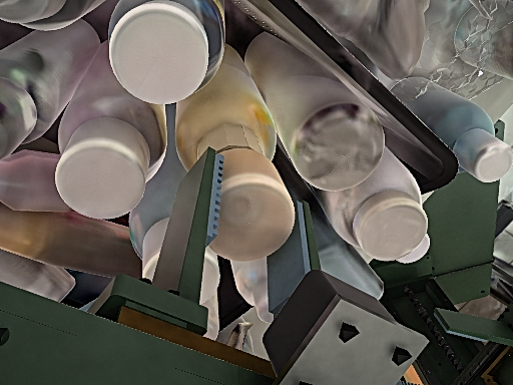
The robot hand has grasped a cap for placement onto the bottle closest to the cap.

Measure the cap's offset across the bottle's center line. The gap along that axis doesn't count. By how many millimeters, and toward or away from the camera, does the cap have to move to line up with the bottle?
3.3 mm toward the camera.
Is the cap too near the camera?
No
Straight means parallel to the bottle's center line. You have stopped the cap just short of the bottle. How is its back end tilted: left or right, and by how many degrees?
Right, 3°
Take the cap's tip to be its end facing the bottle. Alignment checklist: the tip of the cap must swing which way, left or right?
right
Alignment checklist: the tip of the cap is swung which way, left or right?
left
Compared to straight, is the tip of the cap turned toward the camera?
No
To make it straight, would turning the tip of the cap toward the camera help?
Yes
